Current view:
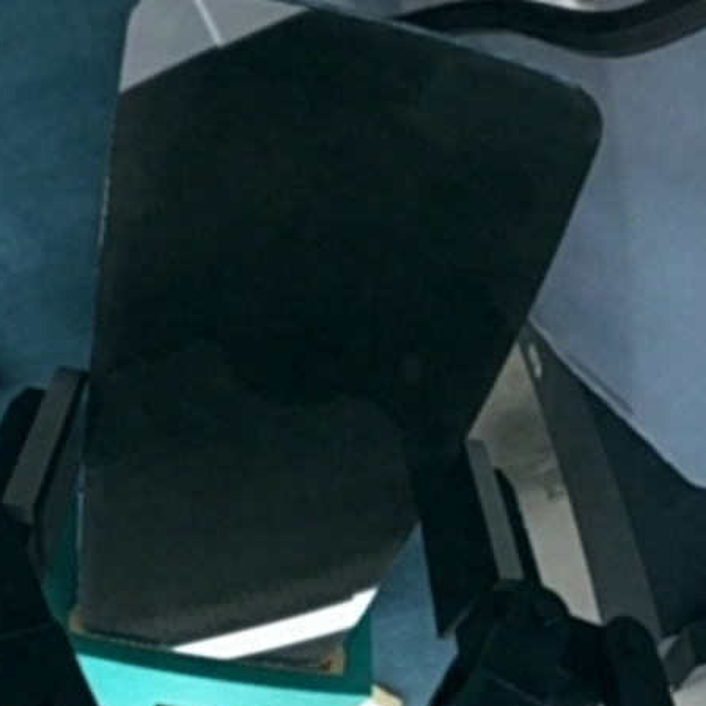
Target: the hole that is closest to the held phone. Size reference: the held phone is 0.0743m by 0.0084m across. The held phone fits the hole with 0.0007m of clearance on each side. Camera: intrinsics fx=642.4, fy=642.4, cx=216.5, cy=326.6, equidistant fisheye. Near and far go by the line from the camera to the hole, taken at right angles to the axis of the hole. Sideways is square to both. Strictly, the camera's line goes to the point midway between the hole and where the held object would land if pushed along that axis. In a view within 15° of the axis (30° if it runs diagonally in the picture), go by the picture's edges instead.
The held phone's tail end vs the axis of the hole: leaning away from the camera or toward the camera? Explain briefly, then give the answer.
If it were straight, the held phone would be seen about 23° from end-on
It's seen about 29° from end-on
Its tail end leans 29 - 23 = 6° away from the camera, so its leading end points toward the camera
So: away
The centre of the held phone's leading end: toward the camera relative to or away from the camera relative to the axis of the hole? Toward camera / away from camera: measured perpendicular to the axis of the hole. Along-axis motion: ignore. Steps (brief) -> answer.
Leading end at (203, 644), hole at (209, 641)
Gap along the axis ≈ 2.4 mm
Pushed straight in, it lands at (201, 646)
Its miss has a component of 7.9 px toward the camera
Scale that way ≈ 3.04 px/mm
Offset = 7.9 / 3.04 = 2.6 mm
So: toward
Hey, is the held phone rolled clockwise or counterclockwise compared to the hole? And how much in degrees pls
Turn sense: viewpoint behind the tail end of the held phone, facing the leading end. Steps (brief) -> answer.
Across its leading end, its midline runs from (90, 623) to (313, 657)
Matched to the hole, that would run from (90, 623) to (313, 658)
So it's rolled about 0°
So: 0°
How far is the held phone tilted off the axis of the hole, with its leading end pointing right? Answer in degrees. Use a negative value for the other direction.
3
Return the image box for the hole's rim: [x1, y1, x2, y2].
[79, 603, 331, 672]
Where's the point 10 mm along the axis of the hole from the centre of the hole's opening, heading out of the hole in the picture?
(215, 629)
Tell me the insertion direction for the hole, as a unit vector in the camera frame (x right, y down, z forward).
[-0.18, 0.74, 0.65]
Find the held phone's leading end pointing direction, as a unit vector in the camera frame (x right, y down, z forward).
[-0.18, 0.82, 0.54]
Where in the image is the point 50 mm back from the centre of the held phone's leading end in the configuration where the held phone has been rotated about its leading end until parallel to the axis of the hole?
(238, 568)
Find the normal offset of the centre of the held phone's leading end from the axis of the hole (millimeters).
2.9 mm
